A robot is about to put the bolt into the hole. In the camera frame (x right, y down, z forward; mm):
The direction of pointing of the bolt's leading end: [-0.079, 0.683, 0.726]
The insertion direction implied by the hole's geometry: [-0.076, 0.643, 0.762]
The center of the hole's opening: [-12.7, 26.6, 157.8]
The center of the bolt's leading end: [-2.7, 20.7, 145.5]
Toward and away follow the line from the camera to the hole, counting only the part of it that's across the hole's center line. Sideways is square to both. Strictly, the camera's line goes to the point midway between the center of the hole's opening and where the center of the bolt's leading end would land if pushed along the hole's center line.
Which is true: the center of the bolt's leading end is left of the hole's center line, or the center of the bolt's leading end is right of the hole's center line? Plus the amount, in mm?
right, 9 mm
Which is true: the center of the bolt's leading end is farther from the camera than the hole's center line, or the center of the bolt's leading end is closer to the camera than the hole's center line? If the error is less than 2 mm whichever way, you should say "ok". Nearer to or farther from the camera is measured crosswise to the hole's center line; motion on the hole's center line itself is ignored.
closer
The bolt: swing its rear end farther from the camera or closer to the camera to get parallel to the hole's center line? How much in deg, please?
closer, 3°
